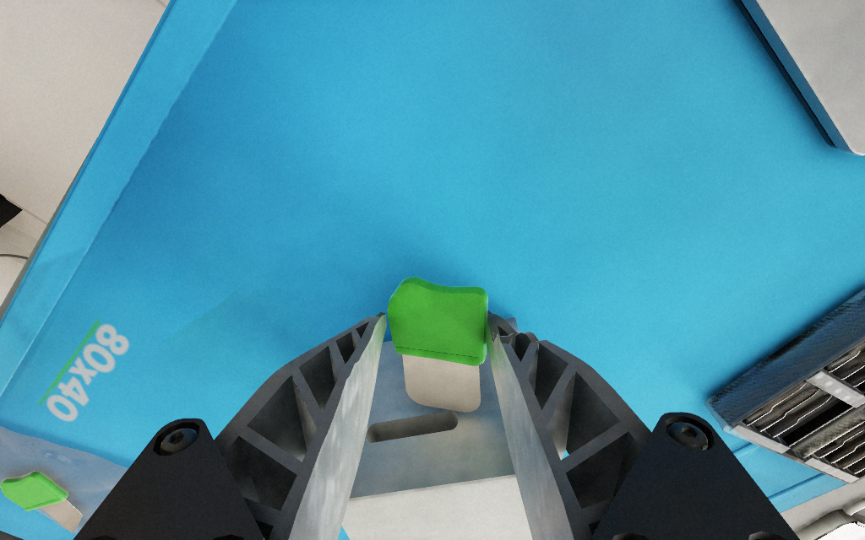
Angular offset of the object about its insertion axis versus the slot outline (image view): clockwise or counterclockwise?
clockwise
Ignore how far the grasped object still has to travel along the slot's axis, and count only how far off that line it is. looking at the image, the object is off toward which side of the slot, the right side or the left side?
the right side
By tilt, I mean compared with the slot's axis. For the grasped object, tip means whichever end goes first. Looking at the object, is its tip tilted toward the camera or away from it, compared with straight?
away
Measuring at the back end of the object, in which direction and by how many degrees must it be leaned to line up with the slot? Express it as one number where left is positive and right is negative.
+9°
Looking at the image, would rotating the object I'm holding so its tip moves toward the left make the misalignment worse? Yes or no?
Yes
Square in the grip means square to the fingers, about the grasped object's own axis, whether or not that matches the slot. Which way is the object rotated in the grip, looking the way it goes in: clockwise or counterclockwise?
clockwise
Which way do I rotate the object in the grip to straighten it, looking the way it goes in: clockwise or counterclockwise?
counterclockwise
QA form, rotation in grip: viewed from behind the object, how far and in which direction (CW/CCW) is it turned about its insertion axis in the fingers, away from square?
16° CW
